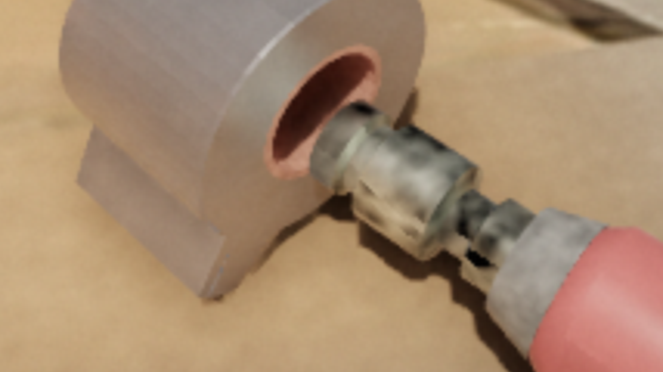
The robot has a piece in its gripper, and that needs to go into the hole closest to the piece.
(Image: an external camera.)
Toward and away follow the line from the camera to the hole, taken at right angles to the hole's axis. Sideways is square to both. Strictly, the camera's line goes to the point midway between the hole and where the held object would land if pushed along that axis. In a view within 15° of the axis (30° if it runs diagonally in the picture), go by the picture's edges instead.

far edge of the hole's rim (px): [351, 132]
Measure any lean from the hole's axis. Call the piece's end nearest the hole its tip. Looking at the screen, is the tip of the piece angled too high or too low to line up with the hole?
Too low
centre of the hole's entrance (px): [326, 112]
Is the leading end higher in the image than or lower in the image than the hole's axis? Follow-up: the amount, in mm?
lower, 2.1 mm
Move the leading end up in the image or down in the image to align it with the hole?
up
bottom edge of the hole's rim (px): [281, 169]
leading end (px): [335, 136]
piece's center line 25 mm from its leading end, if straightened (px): [450, 223]
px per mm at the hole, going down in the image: 6.3
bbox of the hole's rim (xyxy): [272, 53, 375, 171]
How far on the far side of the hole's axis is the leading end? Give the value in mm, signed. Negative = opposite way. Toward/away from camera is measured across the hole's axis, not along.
4.3
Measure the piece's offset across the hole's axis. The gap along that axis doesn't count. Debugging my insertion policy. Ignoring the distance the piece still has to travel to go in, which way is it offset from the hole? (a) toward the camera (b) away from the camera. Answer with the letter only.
b
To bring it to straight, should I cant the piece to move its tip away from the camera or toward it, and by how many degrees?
Tip away from the camera, 2°
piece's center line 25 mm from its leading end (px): [456, 216]
